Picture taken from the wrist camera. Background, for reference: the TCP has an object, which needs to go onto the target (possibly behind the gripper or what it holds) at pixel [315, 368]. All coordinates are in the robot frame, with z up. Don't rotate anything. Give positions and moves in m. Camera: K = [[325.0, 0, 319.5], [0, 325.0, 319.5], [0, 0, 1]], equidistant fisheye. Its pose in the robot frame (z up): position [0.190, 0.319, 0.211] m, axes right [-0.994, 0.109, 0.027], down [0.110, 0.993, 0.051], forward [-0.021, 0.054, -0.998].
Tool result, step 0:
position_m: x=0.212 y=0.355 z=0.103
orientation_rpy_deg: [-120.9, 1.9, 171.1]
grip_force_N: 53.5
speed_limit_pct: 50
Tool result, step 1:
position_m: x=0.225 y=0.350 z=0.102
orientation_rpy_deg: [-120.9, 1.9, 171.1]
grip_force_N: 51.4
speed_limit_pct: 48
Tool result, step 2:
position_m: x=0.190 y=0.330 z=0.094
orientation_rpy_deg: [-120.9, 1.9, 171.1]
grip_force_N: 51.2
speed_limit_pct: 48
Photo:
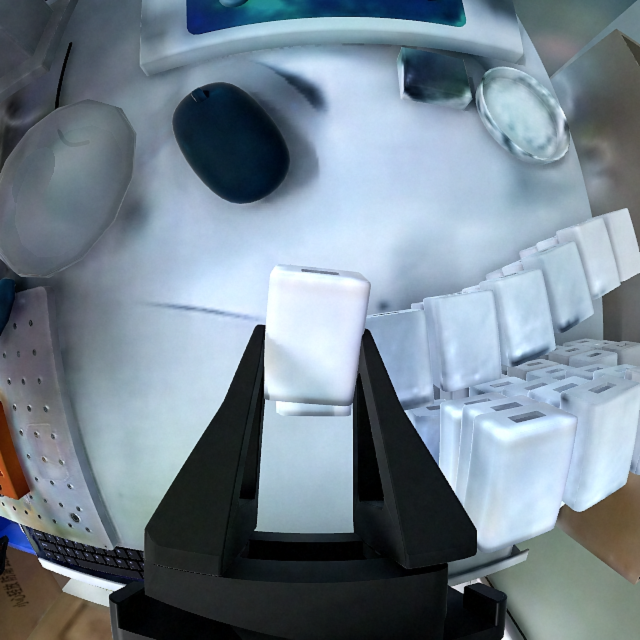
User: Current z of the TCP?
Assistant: 0.094 m

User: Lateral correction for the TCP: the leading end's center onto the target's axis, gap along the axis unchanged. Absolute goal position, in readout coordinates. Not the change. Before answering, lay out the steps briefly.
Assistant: Now at x=0.190 y=0.330 z=0.094
Move by x=0.001 y=0.021 z=0.000
x: 0.190 + 0.001 = 0.191
y: 0.330 + 0.021 = 0.351
z: 0.094 + 0.000 = 0.094
Answer: x=0.191 y=0.351 z=0.094

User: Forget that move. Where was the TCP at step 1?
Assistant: x=0.225 y=0.350 z=0.102
